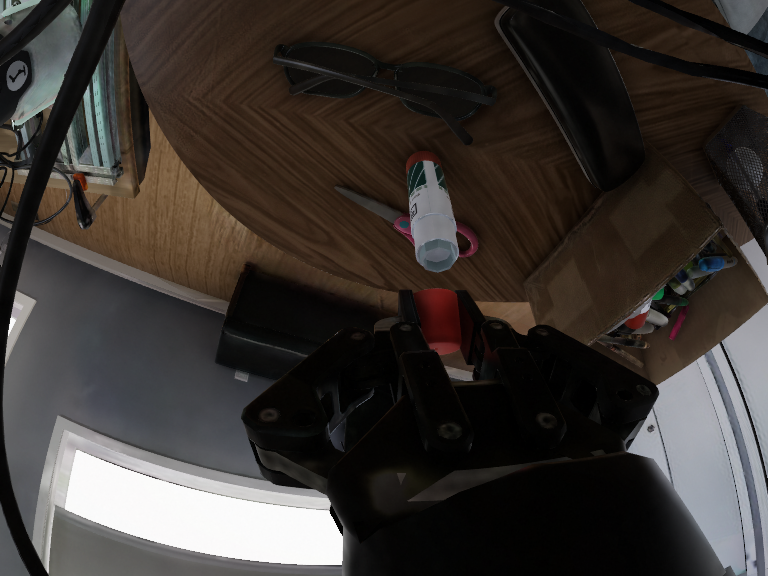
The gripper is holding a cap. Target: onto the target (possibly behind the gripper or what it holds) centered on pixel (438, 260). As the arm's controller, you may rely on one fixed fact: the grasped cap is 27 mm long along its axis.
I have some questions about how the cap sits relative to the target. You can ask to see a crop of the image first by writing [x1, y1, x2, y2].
[360, 210, 520, 370]
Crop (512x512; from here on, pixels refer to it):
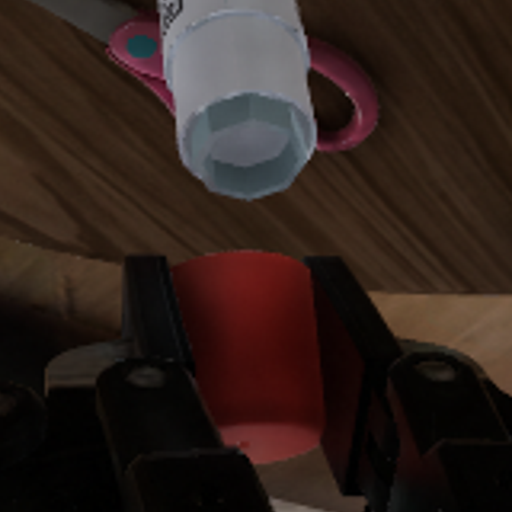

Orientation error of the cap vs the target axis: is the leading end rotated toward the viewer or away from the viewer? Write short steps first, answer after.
If it were straight, the cap would be seen about 52° from end-on
It's seen about 66° from end-on
Its back end leans 66 - 52 = 14° away from the viewer, so its leading end points toward the viewer
Answer: Toward

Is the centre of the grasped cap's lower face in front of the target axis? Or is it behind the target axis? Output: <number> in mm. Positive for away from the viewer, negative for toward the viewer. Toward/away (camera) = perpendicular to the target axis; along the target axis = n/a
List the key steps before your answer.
Leading end at (232, 286), target at (250, 161)
Gap along the axis ≈ 17.7 mm
Pushed straight on, it lands at (223, 205)
Its miss has a component of 40.3 px away from the viewer
Scale that way ≈ 4.09 px/mm
Offset = 40.3 / 4.09 = 9.9 mm
Answer: 9.9

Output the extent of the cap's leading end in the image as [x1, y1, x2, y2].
[150, 249, 313, 319]

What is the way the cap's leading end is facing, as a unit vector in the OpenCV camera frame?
[-0.02, -0.89, 0.45]

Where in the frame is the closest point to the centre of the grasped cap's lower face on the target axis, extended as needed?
(261, 243)

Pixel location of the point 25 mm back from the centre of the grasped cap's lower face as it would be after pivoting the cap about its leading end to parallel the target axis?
(244, 420)
